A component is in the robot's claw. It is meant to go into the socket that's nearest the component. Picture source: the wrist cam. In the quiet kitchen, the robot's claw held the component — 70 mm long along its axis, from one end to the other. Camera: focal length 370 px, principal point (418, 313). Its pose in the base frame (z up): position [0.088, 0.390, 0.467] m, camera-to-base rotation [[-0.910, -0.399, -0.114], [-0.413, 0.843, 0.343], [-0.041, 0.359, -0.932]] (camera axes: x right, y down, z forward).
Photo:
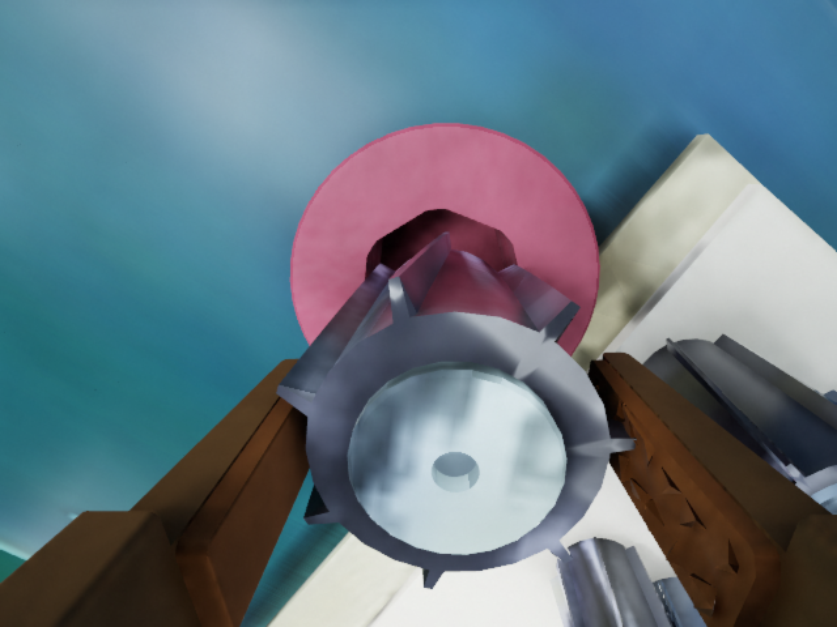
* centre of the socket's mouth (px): (441, 294)
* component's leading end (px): (445, 314)
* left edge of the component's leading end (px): (380, 318)
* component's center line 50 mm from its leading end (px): (450, 393)
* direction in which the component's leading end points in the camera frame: [0.05, -0.28, 0.96]
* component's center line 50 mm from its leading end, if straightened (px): (452, 414)
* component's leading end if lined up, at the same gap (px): (442, 297)
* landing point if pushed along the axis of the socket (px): (444, 311)
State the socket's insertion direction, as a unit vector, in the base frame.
[0.00, 0.00, -1.00]
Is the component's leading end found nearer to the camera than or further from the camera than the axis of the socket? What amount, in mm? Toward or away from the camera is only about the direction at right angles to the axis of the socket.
further, 5.6 mm
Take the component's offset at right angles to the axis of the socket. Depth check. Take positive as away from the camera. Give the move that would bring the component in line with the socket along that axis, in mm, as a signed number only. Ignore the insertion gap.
-5.6
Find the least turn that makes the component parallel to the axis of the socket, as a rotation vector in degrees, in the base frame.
[-4, -3, 0]
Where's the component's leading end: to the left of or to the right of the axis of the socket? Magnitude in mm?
right, 0.6 mm
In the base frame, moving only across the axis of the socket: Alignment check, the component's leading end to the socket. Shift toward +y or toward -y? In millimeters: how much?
-y, 4.6 mm
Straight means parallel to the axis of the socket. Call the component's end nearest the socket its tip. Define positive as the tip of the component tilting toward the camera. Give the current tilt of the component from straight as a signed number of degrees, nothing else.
-5
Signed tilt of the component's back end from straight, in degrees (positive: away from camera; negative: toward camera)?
-5°
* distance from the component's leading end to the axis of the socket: 5.7 mm
